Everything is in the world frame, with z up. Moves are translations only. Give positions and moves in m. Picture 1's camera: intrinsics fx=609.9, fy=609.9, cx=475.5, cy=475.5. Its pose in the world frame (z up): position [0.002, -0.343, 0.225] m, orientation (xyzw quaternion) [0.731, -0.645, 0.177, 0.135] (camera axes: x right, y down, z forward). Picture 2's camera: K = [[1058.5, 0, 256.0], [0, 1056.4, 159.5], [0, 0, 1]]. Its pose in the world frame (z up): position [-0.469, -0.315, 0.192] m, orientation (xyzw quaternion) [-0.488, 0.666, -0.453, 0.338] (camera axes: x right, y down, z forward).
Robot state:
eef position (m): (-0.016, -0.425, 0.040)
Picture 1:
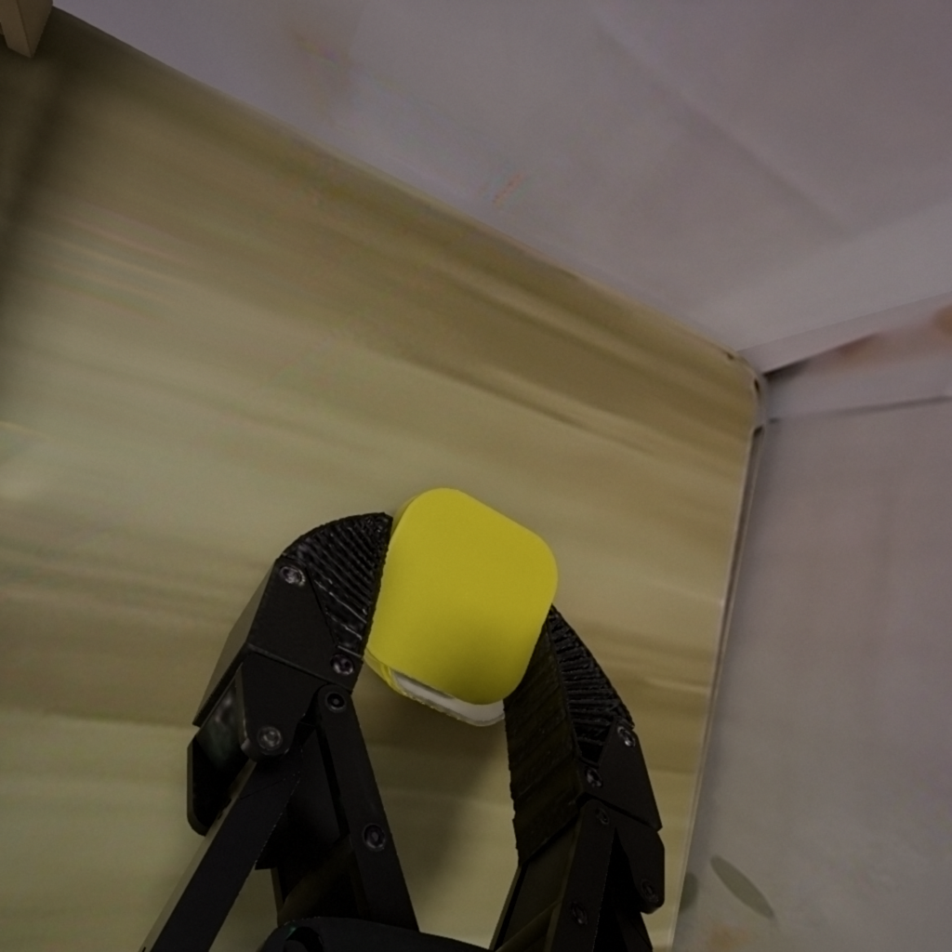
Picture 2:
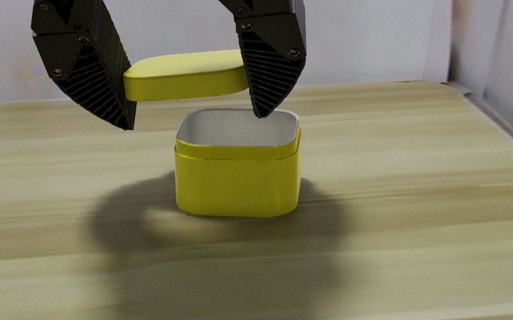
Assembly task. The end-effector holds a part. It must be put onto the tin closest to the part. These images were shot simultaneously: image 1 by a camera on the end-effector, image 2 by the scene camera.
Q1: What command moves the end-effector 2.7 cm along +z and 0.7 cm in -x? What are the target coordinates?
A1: (-0.023, -0.425, 0.067)
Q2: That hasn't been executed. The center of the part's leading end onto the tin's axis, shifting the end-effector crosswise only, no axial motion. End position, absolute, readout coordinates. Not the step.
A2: (-0.032, -0.442, 0.040)
